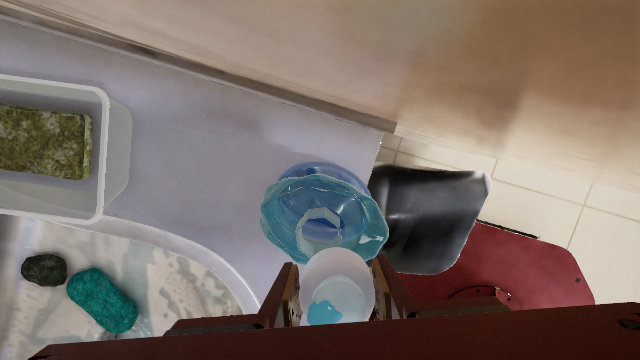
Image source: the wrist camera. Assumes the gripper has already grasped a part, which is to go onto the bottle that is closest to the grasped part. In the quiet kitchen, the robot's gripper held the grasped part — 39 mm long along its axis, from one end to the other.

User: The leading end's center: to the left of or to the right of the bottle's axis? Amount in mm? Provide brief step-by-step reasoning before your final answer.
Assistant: Leading end at (336, 281), bottle at (318, 237)
Gap along the axis ≈ 34.8 mm
Pushed straight on, it lands at (335, 256)
Its miss has a component of 17.9 px right
Scale that way ≈ 1.89 px/mm
Offset = 17.9 / 1.89 = 9.5 mm
Answer: 9.5 mm right
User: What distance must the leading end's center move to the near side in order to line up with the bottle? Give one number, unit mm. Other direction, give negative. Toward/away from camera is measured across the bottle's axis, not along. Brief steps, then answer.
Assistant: Leading end at (336, 281), bottle at (318, 237)
Gap along the axis ≈ 34.8 mm
Pushed straight on, it lands at (335, 256)
Its miss has a component of 18.1 px to the far side
Scale that way ≈ 1.83 px/mm
Offset = 18.1 / 1.83 = 9.9 mm
Answer: 9.9
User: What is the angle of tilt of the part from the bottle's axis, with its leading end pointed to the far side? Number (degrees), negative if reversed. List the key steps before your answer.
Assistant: If it were straight, the part would be seen about 22° from end-on
It's seen about 17° from end-on
Its tail end leans 22 - 17 = 5° to the near side, so its leading end points to the far side
Answer: 5
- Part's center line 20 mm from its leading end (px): (337, 296)
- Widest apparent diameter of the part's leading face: 69 px
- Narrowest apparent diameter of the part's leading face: 67 px
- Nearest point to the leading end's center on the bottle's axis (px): (316, 259)
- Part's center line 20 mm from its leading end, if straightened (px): (337, 300)
